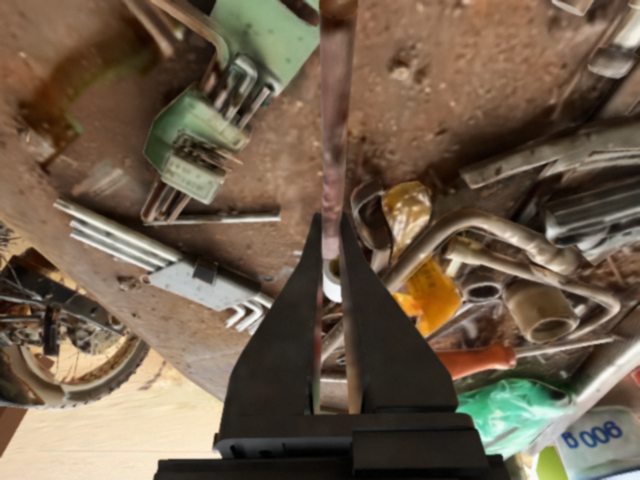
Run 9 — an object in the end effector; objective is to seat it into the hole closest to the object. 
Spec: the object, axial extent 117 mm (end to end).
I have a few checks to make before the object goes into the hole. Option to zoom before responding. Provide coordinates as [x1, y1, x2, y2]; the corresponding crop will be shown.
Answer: [280, 200, 390, 310]
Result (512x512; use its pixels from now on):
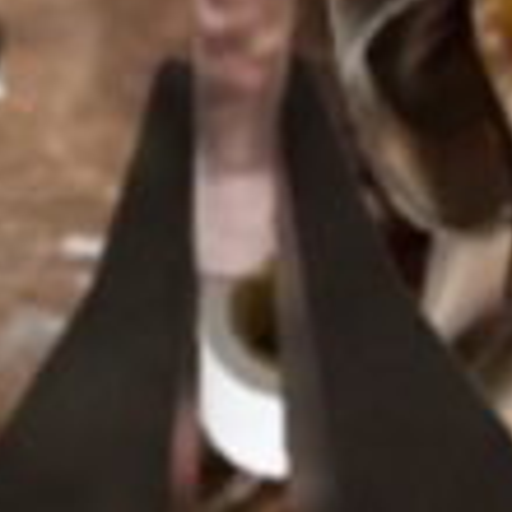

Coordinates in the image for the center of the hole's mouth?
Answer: (292, 310)

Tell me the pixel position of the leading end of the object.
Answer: (230, 248)

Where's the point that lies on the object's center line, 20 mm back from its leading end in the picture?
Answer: (234, 162)

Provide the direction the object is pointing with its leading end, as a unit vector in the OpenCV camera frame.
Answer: [0.01, 0.42, 0.91]

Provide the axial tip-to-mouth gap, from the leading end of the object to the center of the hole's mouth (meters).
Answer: 0.0374

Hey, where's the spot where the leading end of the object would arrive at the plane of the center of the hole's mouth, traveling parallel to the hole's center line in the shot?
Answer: (226, 346)

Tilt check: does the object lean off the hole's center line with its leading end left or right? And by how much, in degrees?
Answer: 0 deg

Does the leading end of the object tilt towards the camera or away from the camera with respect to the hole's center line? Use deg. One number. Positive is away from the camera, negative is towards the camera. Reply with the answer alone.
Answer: -4

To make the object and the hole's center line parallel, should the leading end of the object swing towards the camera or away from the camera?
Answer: Away

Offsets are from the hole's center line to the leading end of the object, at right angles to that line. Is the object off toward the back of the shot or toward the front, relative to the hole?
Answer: Toward the front
